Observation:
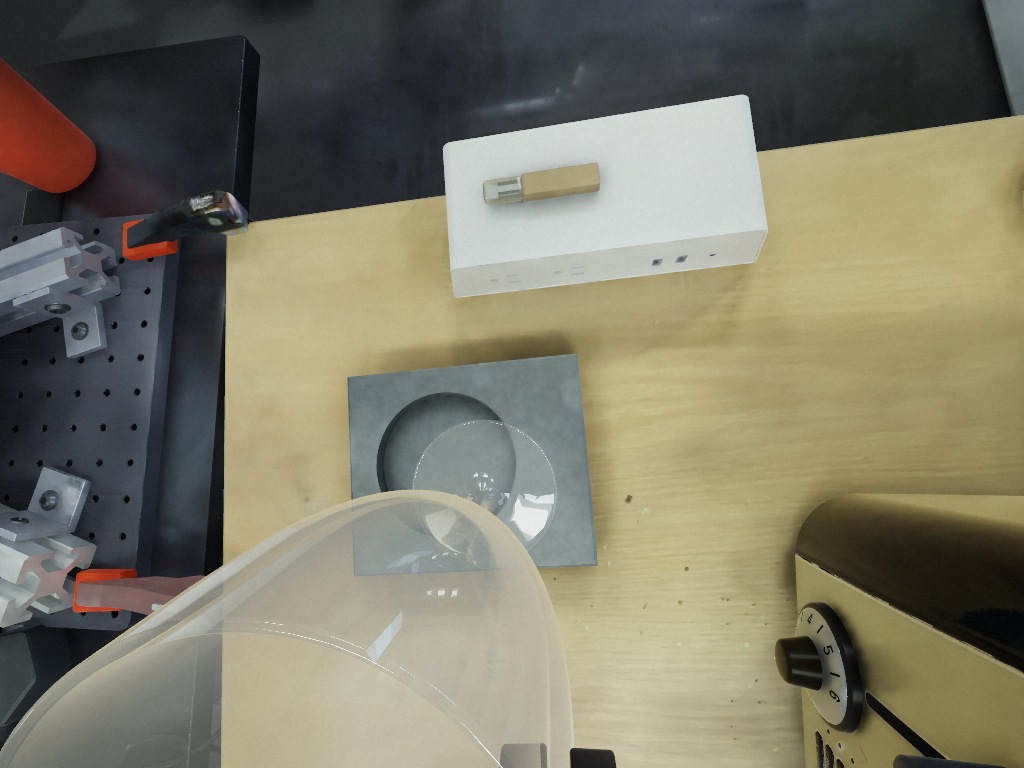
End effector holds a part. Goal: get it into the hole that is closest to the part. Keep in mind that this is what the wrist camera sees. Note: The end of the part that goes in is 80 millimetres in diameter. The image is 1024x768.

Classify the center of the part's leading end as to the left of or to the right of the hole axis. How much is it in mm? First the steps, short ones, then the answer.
Leading end at (484, 491), hole at (444, 463)
Gap along the axis ≈ 6.5 mm
Pushed straight in, it lands at (486, 490)
Its miss has a component of 42.0 px to the right
Scale that way ≈ 1.71 px/mm
Offset = 42.0 / 1.71 = 24.6 mm
Answer: right, 24.6 mm

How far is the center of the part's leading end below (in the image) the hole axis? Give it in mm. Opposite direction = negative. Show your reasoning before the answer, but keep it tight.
Leading end at (484, 491), hole at (444, 463)
Gap along the axis ≈ 6.5 mm
Pushed straight in, it lands at (486, 490)
Its miss has a component of 26.4 px toward the bottom of the picture
Scale that way ≈ 1.78 px/mm
Offset = 26.4 / 1.78 = 14.8 mm
Answer: 14.8

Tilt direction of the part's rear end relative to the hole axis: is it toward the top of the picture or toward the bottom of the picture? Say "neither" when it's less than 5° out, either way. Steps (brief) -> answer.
Leading end at (484, 491)
50 mm back along its center line: (468, 521)
If it were straight, that would be at (462, 503)
The difference has a component of 17.9 px toward the bottom of the picture
At about 2.29 px/mm, that's 17.9 / 2.29 = 7.8 mm
Its rear end leans asin(7.8 / 50) = 9° that way, so its leading end points toward the top of the picture
Answer: down

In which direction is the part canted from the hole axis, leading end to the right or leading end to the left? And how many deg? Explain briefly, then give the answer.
Leading end at (484, 491)
50 mm back along its center line: (468, 521)
If it were straight, that would be at (462, 503)
The difference has a component of 6.6 px to the right
At about 2.18 px/mm, that's 6.6 / 2.18 = 3.0 mm
Its rear end leans asin(3.0 / 50) = 3° that way, so its leading end points to the left
Answer: left, 3°

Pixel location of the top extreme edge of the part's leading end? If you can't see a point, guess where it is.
(483, 419)

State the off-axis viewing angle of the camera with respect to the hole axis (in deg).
16°

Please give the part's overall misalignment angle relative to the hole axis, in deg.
10°

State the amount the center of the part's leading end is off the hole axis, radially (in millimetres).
28.7 mm
